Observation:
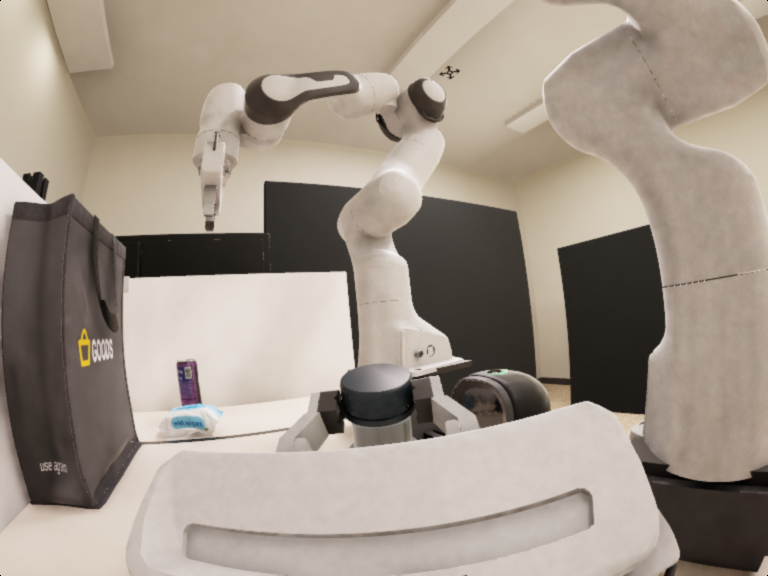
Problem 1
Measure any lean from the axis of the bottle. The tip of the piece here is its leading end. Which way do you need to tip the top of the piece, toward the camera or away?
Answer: away
